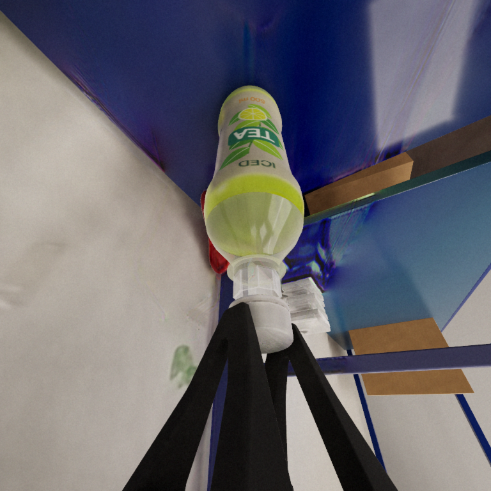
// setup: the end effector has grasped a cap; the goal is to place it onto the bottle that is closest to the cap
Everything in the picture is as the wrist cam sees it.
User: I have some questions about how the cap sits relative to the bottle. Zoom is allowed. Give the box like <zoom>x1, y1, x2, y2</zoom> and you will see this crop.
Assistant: <zoom>210, 270, 310, 370</zoom>
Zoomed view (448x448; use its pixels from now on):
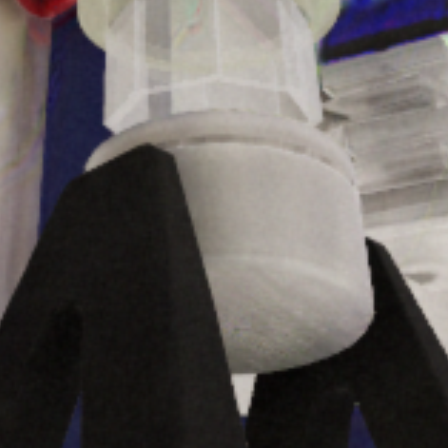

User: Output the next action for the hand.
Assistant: Swing the cap's tail end 9.2 deg further from the camera, pivoting on its leading end. Move the cap 4.8 mm nearer to the camera. Then guide it straight on.

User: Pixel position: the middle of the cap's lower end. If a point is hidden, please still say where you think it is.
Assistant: [218, 183]

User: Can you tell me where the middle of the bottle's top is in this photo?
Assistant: [214, 122]

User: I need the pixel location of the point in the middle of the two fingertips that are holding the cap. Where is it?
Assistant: [231, 208]

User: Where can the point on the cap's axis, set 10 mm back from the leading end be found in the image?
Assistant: [221, 270]

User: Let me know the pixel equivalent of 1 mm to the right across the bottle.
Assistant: 8.8

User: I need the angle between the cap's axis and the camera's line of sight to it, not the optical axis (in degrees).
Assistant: 61.8 deg

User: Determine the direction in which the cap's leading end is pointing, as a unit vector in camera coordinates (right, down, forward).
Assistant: [0.01, -0.70, 0.72]

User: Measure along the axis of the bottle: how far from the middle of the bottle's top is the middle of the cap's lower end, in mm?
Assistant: 5.3 mm

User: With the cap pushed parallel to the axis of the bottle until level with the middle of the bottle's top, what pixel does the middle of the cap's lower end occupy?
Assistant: [215, 138]

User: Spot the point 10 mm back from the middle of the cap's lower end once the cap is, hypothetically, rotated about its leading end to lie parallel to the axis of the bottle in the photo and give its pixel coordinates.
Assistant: [223, 275]
